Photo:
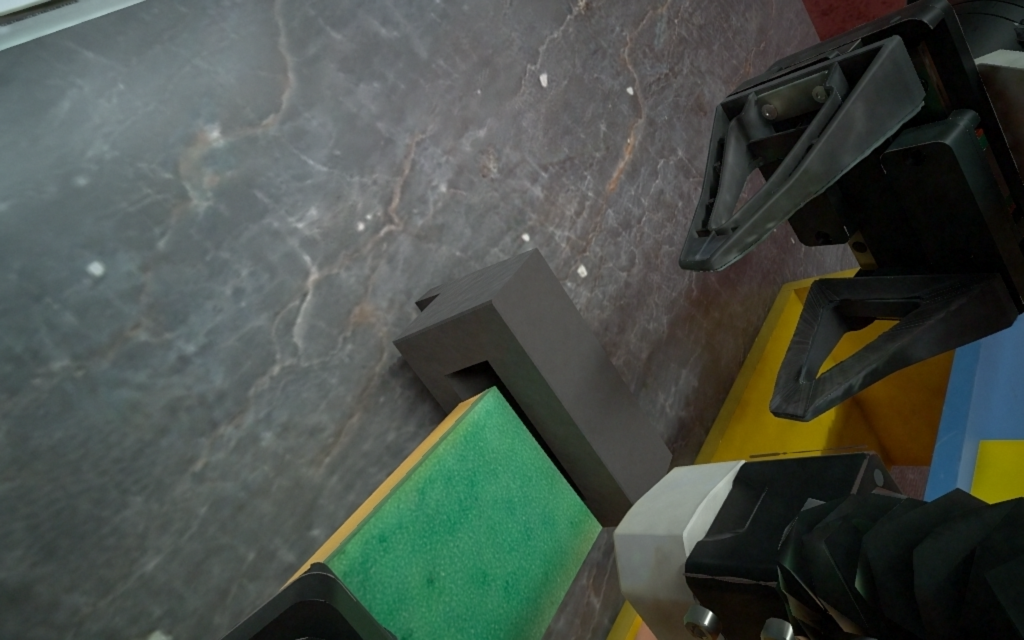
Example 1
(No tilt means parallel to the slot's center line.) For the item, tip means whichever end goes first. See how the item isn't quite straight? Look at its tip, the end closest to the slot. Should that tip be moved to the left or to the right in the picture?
Left
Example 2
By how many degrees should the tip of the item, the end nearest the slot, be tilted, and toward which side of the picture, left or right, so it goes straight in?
5° to the left
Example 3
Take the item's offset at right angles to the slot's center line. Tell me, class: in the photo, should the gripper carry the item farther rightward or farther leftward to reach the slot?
It should carry it farther leftward.
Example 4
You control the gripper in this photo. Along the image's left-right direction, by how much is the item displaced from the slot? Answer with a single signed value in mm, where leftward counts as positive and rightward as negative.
-9.7 mm
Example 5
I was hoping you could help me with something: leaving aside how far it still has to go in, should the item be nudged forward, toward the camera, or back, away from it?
forward
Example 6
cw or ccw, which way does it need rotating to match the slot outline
cw
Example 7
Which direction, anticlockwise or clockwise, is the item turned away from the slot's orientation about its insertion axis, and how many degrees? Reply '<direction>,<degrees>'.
anticlockwise,7
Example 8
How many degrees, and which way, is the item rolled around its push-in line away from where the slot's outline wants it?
7° counterclockwise.
